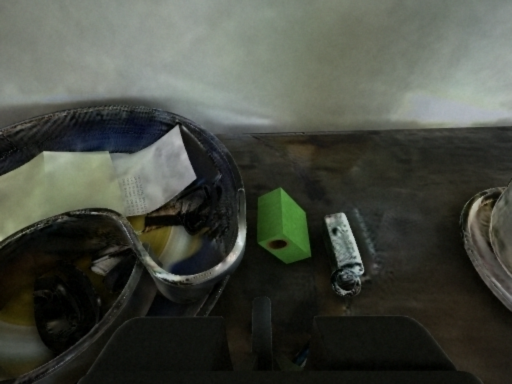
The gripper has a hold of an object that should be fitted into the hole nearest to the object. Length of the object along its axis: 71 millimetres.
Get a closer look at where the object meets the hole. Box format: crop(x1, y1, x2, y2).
crop(150, 164, 370, 384)
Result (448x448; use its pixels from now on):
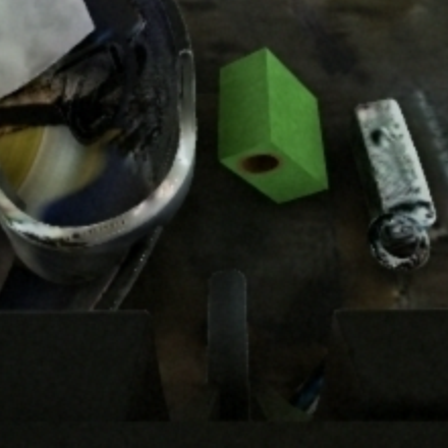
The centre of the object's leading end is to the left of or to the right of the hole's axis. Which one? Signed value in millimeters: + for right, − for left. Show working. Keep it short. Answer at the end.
Leading end at (227, 273), hole at (259, 164)
Gap along the axis ≈ 38.6 mm
Pushed straight in, it lands at (228, 165)
Its miss has a component of 31.8 px left
Scale that way ≈ 2.74 px/mm
Offset = 31.8 / 2.74 = 11.6 mm
Final answer: -11.6
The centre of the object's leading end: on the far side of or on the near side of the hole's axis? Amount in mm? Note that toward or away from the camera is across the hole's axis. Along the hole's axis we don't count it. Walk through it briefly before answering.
Leading end at (227, 273), hole at (259, 164)
Gap along the axis ≈ 38.6 mm
Pushed straight in, it lands at (228, 165)
Its miss has a component of 1.3 px to the far side
Scale that way ≈ 1.41 px/mm
Offset = 1.3 / 1.41 = 0.9 mm
Final answer: 0.9 mm to the far side
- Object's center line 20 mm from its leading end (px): (227, 345)
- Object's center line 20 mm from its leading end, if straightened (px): (226, 344)
